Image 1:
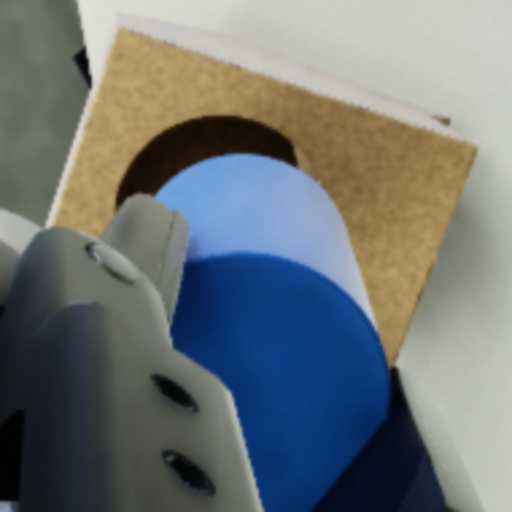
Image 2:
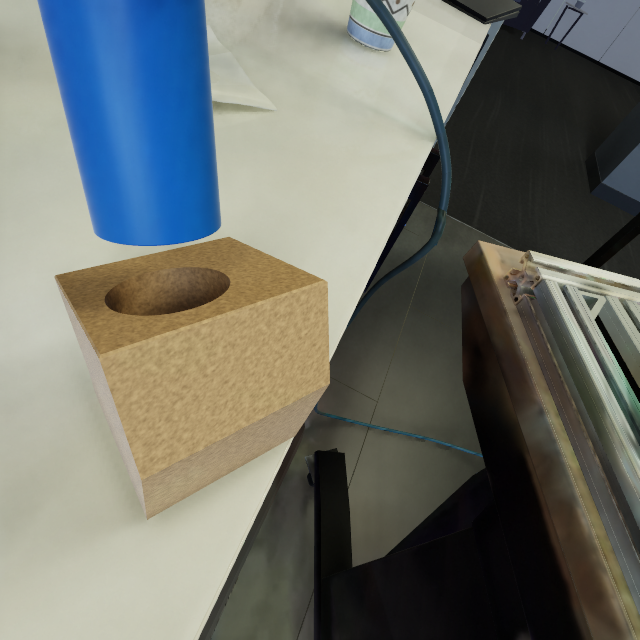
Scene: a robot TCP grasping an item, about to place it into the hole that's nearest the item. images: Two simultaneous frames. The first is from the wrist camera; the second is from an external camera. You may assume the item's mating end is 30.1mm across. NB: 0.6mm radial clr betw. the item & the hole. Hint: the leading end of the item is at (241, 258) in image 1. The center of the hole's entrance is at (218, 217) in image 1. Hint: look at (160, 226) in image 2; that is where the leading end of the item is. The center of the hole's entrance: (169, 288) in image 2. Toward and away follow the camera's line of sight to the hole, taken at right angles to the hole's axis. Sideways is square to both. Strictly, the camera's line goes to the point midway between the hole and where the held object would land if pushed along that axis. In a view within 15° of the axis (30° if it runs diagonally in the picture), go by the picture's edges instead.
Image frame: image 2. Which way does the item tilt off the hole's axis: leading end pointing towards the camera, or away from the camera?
away
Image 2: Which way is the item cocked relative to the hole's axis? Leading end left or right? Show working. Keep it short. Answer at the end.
Leading end at (160, 226)
30 mm back along its center line: (138, 88)
If it were straight, that would be at (130, 88)
The difference has a component of 8.3 px right
At about 5.0 px/mm, that's 8.3 / 5.0 = 1.7 mm
Its rear end leans asin(1.7 / 30) = 3° that way, so its leading end points left
Answer: left
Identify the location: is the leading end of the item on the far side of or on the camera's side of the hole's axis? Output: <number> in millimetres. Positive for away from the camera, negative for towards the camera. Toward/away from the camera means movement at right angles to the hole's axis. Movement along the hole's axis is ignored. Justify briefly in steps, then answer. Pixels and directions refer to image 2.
Image 2: leading end at (160, 226), hole at (169, 288)
Image 1: leading end at (241, 258), hole at (218, 217)
Let g be the gap along the axis, d the offset away from image 2's camera, and s the offset to the right in image 2
s ≈ 1.1 mm
In image 2 it looks 15.6 mm out along the axis: 0.93 g + 0.37 d = 15.6
In image 1 it looks 6.4 mm out along the axis: 0.22 g + 0.79 d + 0.57 s = 6.4
Solving: g = 15.6 mm, d = 3.0 mm
Answer: +3.0
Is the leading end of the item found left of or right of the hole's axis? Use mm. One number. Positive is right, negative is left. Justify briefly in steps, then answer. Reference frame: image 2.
Leading end at (160, 226), hole at (169, 288)
Gap along the axis ≈ 15.6 mm
Pushed straight in, it lands at (173, 283)
Its miss has a component of 4.2 px right
Scale that way ≈ 3.98 px/mm
Offset = 4.2 / 3.98 = 1.1 mm
Answer: +1.1
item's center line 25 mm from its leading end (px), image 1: (241, 307)
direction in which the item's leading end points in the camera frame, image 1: [0.10, -0.19, 0.98]
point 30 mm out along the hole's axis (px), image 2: (142, 167)
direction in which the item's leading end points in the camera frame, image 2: [-0.05, 0.86, 0.51]
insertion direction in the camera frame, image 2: [0.03, 0.88, 0.47]
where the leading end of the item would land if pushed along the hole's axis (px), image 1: (231, 234)
